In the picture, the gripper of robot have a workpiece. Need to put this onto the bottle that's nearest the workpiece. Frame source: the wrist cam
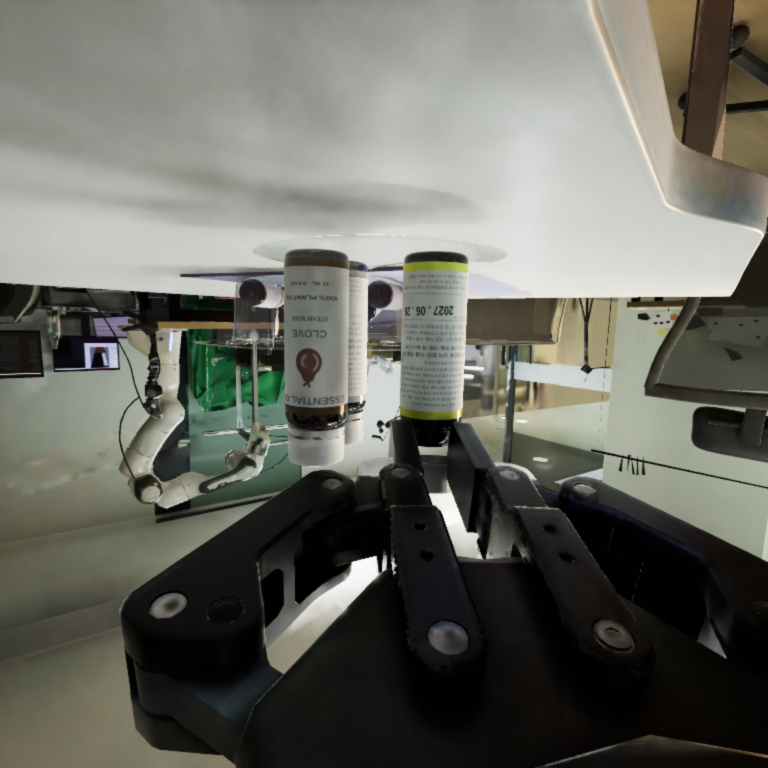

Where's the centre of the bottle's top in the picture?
[429, 441]
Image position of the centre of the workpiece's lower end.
[424, 455]
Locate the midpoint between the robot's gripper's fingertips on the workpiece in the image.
[428, 446]
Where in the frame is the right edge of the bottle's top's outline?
[450, 442]
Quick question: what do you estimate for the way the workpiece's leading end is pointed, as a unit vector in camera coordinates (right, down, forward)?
[0.04, -0.99, 0.16]
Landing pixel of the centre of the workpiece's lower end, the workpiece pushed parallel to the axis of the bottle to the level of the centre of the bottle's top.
[424, 441]
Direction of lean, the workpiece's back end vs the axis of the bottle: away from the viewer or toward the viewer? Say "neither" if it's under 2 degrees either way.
Toward
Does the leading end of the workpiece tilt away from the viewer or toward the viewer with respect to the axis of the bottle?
Away
